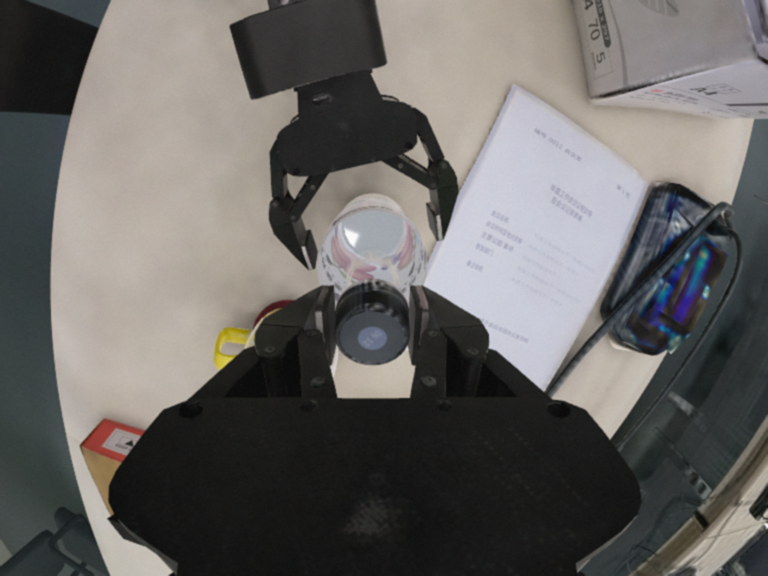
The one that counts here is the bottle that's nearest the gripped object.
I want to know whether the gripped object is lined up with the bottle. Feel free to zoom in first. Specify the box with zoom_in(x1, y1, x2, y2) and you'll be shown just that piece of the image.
zoom_in(290, 230, 430, 370)
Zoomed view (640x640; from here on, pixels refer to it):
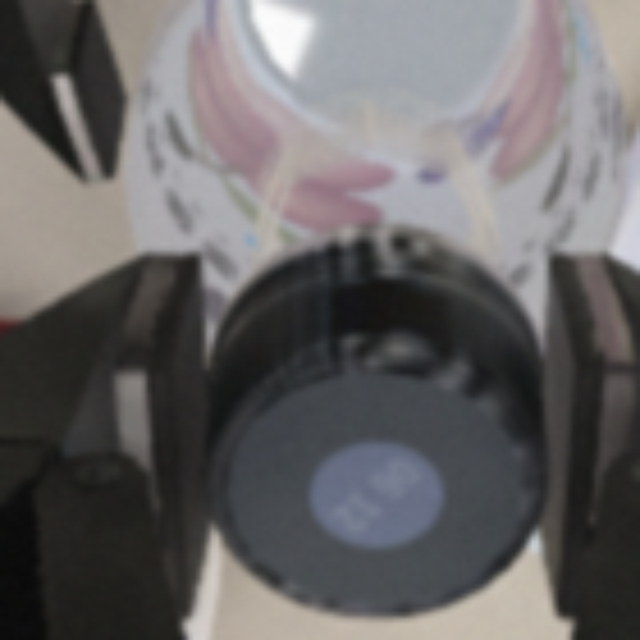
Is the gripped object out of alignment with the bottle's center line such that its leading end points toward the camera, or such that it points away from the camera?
toward
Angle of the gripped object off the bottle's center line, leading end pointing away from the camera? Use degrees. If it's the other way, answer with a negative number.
-11
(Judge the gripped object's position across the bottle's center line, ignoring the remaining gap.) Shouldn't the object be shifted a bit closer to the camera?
Yes
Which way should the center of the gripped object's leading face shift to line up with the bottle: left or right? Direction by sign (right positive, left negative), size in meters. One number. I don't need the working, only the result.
0.0001
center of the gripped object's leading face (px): [375, 367]
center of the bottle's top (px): [375, 259]
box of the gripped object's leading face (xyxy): [211, 220, 540, 499]
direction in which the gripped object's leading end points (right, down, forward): [-0.03, -0.49, 0.87]
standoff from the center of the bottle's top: 0.0175 m
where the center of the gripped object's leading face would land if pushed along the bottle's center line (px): [374, 305]
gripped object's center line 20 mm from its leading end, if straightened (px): [376, 454]
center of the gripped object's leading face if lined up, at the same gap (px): [376, 316]
